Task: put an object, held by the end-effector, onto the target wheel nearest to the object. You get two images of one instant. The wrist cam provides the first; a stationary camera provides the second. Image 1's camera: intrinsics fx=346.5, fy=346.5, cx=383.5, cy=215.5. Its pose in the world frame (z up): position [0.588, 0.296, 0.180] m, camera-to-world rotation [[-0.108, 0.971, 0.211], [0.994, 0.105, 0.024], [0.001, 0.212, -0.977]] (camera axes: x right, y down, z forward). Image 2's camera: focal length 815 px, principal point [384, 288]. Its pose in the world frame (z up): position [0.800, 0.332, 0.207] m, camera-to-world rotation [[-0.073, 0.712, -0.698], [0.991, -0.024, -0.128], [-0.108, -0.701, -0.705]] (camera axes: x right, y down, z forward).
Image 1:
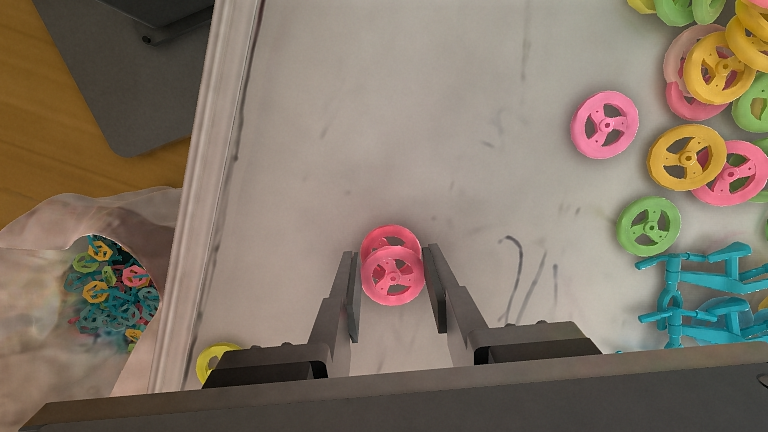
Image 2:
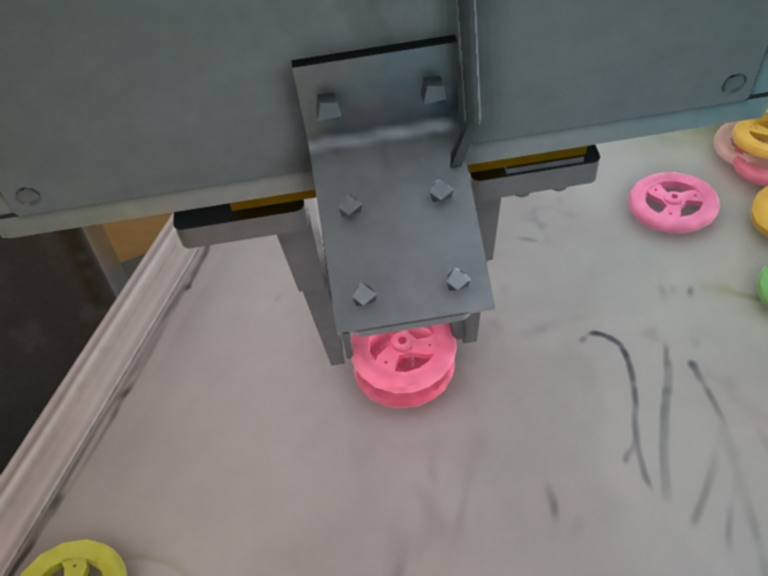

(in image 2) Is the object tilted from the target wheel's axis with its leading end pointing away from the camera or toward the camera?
Away
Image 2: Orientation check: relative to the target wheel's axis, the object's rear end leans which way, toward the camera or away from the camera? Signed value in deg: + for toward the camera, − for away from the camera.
8
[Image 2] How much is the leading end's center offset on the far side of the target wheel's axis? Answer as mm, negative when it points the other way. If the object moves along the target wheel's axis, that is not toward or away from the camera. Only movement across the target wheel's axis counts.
-5.1
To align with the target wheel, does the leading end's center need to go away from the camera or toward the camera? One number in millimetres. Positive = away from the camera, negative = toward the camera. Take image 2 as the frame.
5.1
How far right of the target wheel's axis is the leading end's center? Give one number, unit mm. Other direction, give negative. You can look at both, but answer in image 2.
0.5
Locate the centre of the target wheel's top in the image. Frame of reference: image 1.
[390, 255]
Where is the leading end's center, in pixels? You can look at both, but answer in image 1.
[392, 273]
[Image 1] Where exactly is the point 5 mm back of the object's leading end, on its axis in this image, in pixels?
[393, 278]
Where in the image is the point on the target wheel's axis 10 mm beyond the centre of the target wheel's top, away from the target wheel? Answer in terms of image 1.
[391, 262]
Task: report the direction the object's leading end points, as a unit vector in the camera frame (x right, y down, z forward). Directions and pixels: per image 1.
[-0.02, -0.34, 0.94]
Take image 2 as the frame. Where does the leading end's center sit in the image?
[403, 349]
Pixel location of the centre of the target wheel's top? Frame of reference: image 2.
[403, 360]
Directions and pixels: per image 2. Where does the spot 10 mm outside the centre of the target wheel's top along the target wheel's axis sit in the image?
[400, 338]
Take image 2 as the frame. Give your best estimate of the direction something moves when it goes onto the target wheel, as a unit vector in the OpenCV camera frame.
[0.11, 0.70, 0.70]
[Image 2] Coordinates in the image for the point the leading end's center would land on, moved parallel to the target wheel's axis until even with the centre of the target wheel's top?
[406, 373]
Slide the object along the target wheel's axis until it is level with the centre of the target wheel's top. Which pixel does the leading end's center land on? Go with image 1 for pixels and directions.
[392, 265]
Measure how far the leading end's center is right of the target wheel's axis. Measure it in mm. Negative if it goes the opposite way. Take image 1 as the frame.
0.4
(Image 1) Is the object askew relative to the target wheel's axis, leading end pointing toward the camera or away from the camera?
Toward
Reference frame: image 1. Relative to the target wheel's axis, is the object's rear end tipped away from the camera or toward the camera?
Away
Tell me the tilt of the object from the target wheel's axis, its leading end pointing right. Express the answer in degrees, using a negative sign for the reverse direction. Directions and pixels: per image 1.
-1
